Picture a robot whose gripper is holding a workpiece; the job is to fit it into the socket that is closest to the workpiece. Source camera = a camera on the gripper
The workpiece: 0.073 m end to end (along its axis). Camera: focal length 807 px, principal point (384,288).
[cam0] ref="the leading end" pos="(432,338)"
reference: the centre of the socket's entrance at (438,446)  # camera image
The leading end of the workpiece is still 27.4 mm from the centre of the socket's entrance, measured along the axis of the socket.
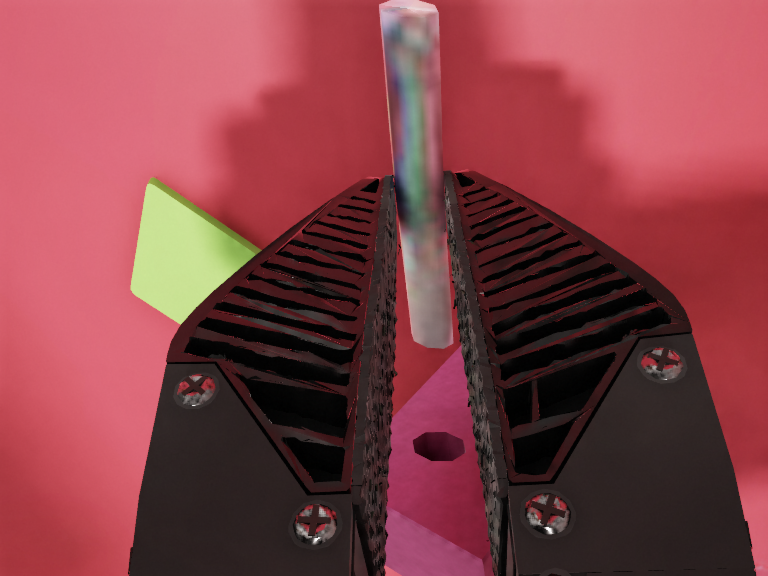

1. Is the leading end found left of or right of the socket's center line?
Right

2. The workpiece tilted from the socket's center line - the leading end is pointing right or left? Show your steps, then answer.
Leading end at (432,338)
50 mm back along its center line: (417,138)
If it were straight, that would be at (398,120)
The difference has a component of 16.0 px right
At about 5.97 px/mm, that's 16.0 / 5.97 = 2.7 mm
Its tail end leans asin(2.7 / 50) = 3° that way, so its leading end points left
=> Left

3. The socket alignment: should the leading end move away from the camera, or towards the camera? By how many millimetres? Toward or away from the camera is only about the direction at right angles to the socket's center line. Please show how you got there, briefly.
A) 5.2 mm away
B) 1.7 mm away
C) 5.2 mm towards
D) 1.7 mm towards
Leading end at (432,338), socket at (438,446)
Gap along the axis ≈ 27.4 mm
Pushed straight in, it lands at (446,427)
Its miss has a component of 17.4 px away from the camera
Scale that way ≈ 3.35 px/mm
Offset = 17.4 / 3.35 = 5.2 mm
=> C

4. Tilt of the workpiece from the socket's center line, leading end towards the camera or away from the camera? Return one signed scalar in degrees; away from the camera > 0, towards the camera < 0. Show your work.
If it were straight, the workpiece would be seen about 49° from end-on
It's seen about 41° from end-on
Its tail end leans 49 - 41 = 8° towards the camera, so its leading end points away from the camera
=> 8
